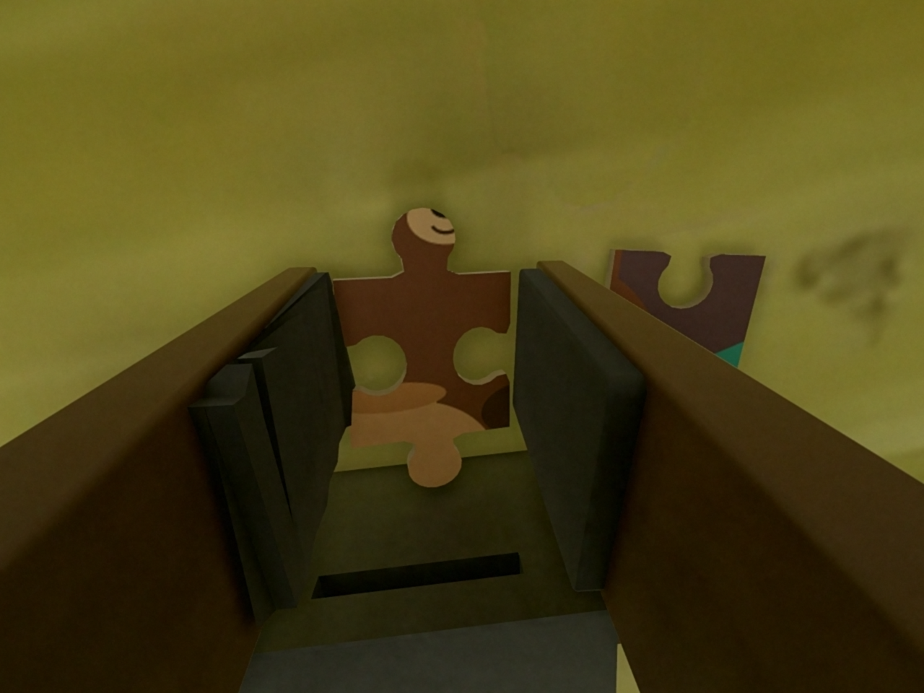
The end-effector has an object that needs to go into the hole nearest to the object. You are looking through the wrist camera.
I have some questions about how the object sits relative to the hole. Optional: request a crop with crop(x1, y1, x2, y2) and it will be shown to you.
crop(90, 153, 630, 693)
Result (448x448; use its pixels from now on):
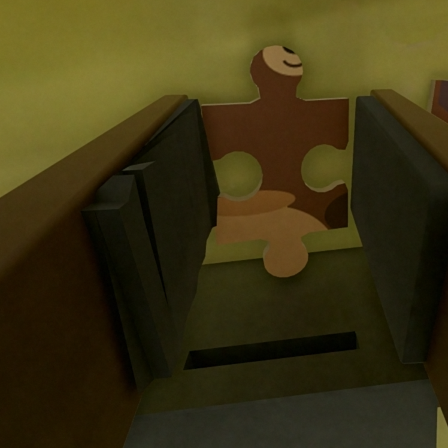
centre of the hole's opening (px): (272, 349)
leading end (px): (286, 273)
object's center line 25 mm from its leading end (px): (281, 170)
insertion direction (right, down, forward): [0.09, 0.95, 0.29]
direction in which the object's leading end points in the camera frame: [0.03, 0.96, 0.27]
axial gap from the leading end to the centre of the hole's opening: 1.7 mm
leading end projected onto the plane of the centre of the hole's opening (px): (287, 279)
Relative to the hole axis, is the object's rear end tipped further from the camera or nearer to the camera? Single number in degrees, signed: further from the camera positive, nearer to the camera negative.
1
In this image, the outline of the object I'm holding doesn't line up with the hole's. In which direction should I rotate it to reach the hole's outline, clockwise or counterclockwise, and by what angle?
Clockwise, 10°.
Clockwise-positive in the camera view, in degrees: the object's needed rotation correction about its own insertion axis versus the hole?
10°
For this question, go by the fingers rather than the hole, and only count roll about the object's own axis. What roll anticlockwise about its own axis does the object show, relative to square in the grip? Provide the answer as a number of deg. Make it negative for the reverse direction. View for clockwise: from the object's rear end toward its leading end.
10
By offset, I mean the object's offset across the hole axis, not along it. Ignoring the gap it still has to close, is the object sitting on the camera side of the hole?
No
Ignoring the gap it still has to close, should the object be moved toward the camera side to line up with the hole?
Yes
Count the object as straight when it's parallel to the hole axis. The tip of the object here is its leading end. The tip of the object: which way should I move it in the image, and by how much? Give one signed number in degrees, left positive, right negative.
-4°
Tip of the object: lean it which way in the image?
Right
